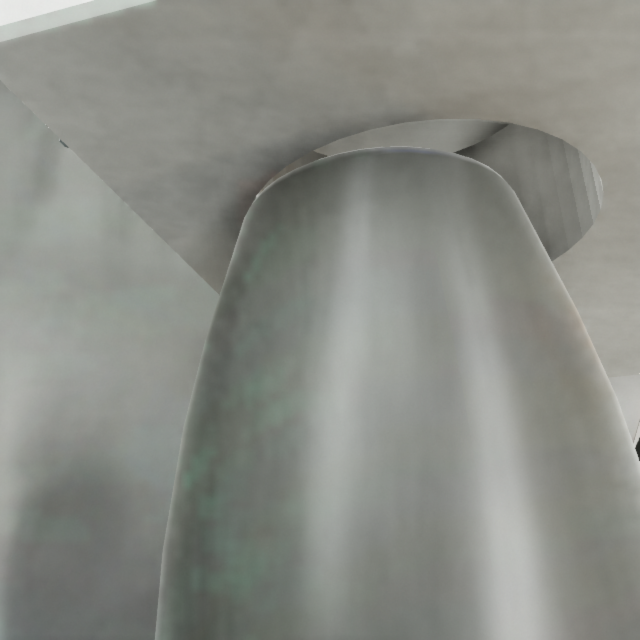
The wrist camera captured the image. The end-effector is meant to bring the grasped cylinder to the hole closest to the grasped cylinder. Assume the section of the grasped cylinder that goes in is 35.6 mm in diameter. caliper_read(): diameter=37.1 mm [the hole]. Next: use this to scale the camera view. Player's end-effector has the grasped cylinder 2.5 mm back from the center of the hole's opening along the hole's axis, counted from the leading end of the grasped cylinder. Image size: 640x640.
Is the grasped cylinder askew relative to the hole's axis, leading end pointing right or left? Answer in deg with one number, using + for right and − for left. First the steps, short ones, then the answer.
Leading end at [377, 212]
30 mm back along its center line: [404, 544]
If it were straight, that would be at [401, 543]
The difference has a component of 1.8 px right
At about 12.7 px/mm, that's 1.8 / 12.7 = 0.1 mm
Its tail end leans asin(0.1 / 30) = 0° that way
So: 0
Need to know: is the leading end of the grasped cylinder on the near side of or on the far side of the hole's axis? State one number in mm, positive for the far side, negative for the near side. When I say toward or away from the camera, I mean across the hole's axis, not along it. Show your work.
Leading end at [377, 212], hole at [419, 231]
Gap along the axis ≈ 2.5 mm
Pushed straight in, it lands at [375, 190]
Its miss has a component of 46.1 px to the near side
Scale that way ≈ 5.11 px/mm
Offset = 46.1 / 5.11 = 9.0 mm
So: -9.0
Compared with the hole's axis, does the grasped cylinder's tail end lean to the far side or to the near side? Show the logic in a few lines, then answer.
If it were straight, the grasped cylinder would be seen about 59° from end-on
It's seen about 62° from end-on
Its tail end leans 62 - 59 = 3° to the far side, so its leading end points to the near side
So: Far side
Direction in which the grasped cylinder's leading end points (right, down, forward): [-0.04, -0.94, 0.33]
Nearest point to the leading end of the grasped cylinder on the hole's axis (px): [421, 252]
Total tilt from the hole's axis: 3°
